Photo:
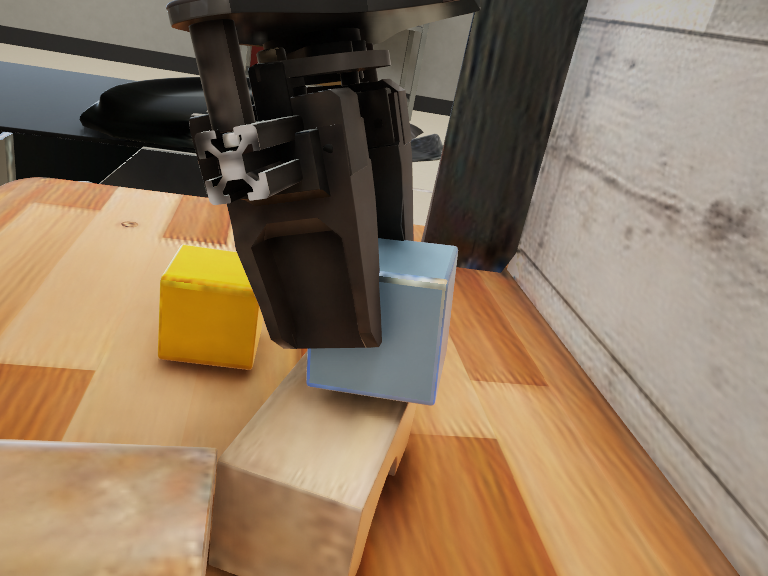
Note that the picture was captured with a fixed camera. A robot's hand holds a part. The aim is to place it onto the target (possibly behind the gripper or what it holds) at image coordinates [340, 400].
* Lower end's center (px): (380, 369)
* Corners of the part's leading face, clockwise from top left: (337, 337), (446, 353), (434, 409), (304, 389)
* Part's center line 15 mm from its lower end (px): (385, 312)
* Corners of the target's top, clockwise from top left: (324, 328), (428, 358), (363, 510), (215, 459)
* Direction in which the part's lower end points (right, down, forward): [-0.07, 0.94, 0.34]
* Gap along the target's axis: 3.9 mm
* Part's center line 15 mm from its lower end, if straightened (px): (392, 315)
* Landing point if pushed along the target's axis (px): (378, 383)

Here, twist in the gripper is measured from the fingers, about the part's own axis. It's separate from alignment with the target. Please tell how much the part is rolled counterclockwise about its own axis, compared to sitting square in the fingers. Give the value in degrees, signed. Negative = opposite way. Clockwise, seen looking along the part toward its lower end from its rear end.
1

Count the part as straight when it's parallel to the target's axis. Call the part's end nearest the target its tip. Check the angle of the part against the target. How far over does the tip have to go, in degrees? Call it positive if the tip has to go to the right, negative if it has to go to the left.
-6°

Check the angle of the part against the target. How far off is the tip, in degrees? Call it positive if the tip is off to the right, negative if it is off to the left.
+6°

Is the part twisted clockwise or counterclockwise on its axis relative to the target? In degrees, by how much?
4° counterclockwise

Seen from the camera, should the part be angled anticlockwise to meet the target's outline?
No

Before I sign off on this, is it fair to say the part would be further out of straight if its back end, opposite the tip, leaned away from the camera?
Yes

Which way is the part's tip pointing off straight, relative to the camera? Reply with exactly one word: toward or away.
toward

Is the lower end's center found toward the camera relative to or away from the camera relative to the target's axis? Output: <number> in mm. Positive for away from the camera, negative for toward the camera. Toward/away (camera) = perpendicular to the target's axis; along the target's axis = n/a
10.4

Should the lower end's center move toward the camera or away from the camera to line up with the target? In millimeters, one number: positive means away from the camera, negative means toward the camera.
-10.4
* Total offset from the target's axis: 13.2 mm
